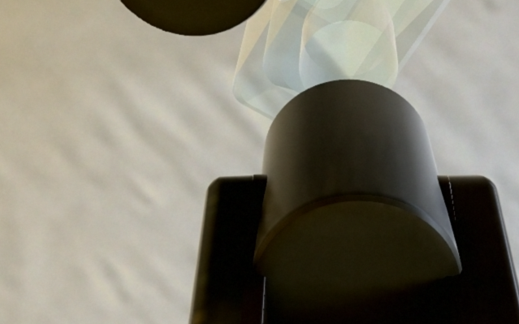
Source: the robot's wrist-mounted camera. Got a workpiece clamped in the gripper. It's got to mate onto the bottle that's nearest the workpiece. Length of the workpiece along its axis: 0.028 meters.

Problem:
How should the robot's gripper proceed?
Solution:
Swing the workpiece's rear end 2 degrees farther from the camera, pivoting on its leading end. Shift the workpiece 5 mm closer to the camera. Then guide it straight on.
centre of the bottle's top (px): [348, 67]
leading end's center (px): [347, 157]
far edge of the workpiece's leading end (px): [347, 229]
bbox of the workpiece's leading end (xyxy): [264, 79, 430, 229]
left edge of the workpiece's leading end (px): [263, 159]
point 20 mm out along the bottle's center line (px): [349, 141]
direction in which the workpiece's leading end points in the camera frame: [0.02, -0.48, 0.88]
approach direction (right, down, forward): [0.04, -0.52, 0.85]
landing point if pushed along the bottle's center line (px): [346, 102]
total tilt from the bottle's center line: 3 degrees
